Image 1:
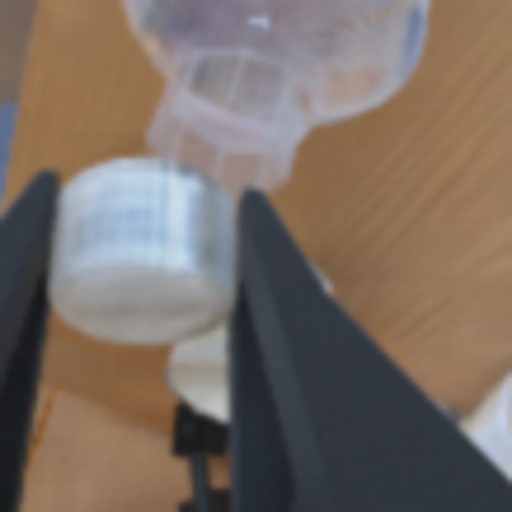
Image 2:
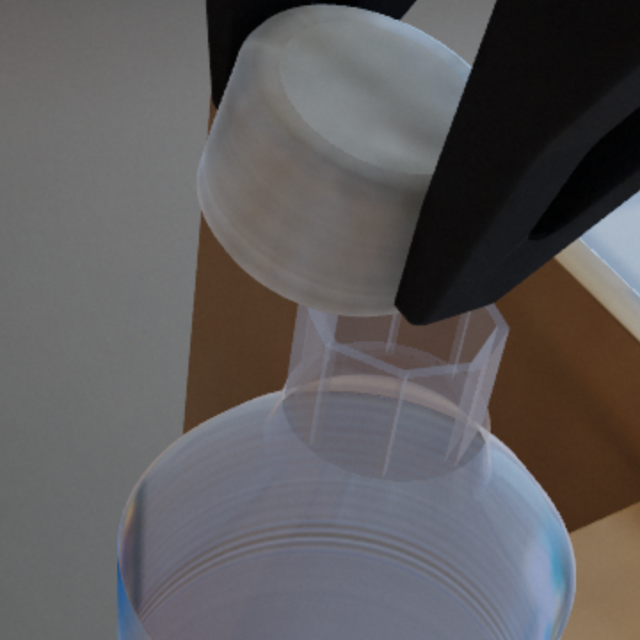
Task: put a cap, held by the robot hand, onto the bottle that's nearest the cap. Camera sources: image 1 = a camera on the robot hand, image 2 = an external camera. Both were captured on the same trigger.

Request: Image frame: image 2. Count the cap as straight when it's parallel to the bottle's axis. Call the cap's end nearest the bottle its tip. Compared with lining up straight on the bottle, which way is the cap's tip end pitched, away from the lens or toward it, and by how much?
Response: Away from the lens, 10°
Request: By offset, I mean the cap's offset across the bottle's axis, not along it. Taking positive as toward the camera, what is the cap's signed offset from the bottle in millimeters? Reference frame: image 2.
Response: -1.8 mm
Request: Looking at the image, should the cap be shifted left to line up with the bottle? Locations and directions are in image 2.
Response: No
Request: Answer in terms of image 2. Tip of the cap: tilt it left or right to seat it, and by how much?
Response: Right by 11°
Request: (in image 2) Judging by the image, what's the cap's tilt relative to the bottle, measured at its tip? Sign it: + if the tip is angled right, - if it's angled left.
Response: -11°
